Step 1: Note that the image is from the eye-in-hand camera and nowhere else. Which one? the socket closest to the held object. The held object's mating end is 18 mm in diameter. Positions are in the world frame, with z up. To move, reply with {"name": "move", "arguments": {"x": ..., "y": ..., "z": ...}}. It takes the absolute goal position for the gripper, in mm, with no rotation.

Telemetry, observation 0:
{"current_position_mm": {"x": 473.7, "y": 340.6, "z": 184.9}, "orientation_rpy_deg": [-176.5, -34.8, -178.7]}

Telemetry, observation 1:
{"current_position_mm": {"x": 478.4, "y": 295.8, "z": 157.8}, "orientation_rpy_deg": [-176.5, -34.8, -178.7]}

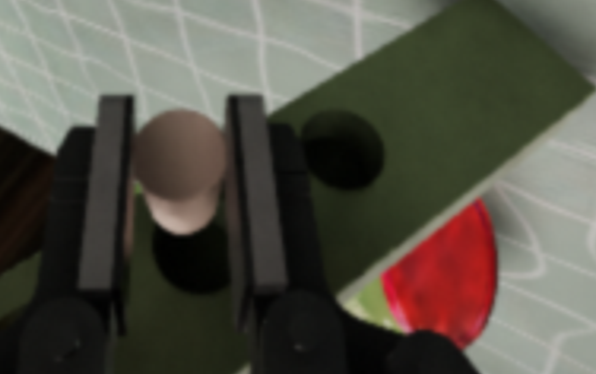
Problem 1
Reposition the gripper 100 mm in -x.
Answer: {"name": "move", "arguments": {"x": 378.4, "y": 295.8, "z": 157.8}}
